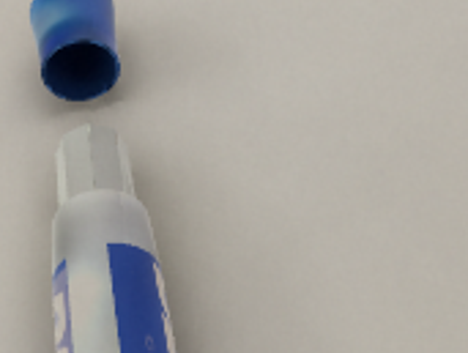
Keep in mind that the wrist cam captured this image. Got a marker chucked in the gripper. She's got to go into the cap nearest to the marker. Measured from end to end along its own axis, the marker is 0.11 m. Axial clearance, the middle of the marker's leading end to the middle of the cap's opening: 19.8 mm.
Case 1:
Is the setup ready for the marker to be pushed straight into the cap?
No. Swing the marker's rear end 2.1° farther from the camera, pivoting on its leading end. Shift the marker 4.0 mm closer to the camera. Then slide it straight in.

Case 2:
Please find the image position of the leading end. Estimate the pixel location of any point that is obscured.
(91, 150)

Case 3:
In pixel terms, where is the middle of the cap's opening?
(80, 71)

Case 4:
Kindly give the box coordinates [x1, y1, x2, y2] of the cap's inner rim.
[44, 42, 116, 98]

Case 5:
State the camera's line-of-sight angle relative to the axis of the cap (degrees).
35.9

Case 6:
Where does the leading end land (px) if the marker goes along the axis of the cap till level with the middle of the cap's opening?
(82, 86)
